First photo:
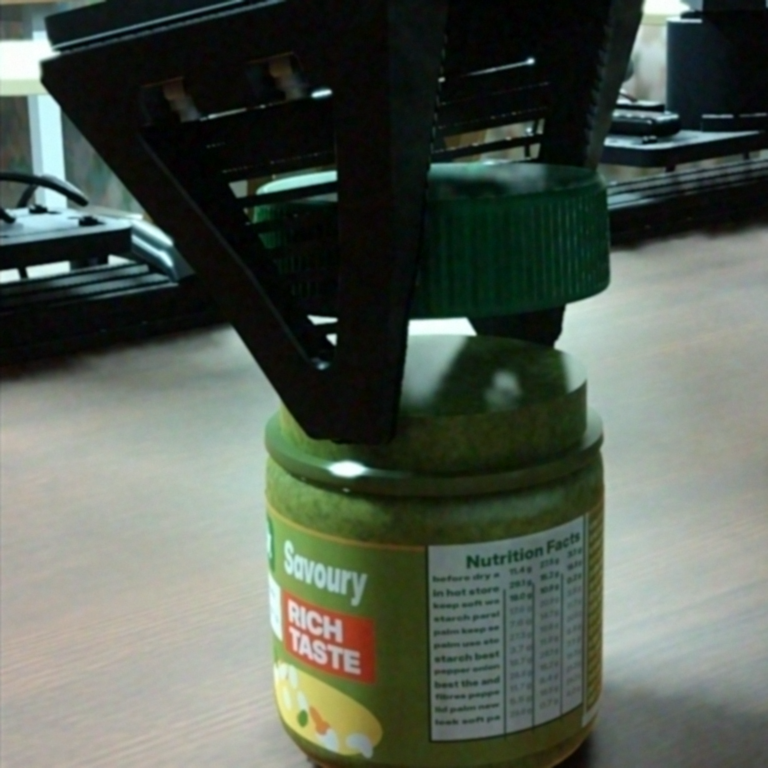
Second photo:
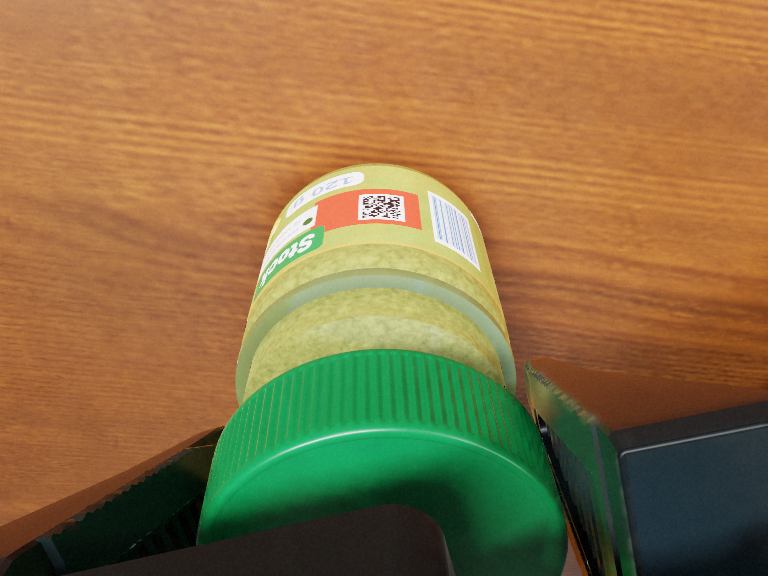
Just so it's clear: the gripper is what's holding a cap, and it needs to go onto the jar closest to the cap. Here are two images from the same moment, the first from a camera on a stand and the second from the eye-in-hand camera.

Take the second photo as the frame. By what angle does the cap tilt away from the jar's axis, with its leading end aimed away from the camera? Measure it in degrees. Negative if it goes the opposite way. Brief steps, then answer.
Leading end at (380, 482)
10 mm back along its center line: (381, 523)
If it were straight, that would be at (381, 524)
The difference has a component of 1.6 px closer to the camera
At about 3.48 px/mm, that's 1.6 / 3.48 = 0.5 mm
Its back end leans asin(0.5 / 10) = 3° that way, so its leading end points farther from the camera
Final answer: +3
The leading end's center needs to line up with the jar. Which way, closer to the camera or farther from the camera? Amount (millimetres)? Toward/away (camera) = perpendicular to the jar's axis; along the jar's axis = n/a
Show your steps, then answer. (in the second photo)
The second photo: leading end at (380, 482), jar at (376, 426)
The first photo: leading end at (434, 288), jar at (432, 370)
Let g be the gap along the axis, d the offset away from the second photo's camera, and s the offset to the right in the second photo
s ≈ 0.7 mm
In the second photo it looks 11.1 mm out along the axis: 0.7 g + 0.71 d = 11.1
In the first photo it looks 15.5 mm out along the axis: 0.97 g - 0.17 d + 0.19 s = 15.5
Solving: g = 15.8 mm, d = 0.0 mm
Final answer: 0.0 mm
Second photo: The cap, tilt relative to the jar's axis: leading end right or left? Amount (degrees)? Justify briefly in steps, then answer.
Leading end at (380, 482)
10 mm back along its center line: (381, 523)
If it were straight, that would be at (381, 524)
The difference has a component of 0.8 px right
At about 5.35 px/mm, that's 0.8 / 5.35 = 0.1 mm
Its back end leans asin(0.1 / 10) = 1° that way, so its leading end points left
Final answer: Left, 1 deg
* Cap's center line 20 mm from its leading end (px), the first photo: (429, 181)
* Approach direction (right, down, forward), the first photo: [0.02, 0.96, 0.26]
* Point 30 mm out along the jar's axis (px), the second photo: (377, 543)
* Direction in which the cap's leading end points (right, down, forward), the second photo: [-0.03, -0.50, 0.86]
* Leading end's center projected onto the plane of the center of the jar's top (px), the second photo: (379, 426)
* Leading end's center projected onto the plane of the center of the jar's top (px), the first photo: (435, 369)
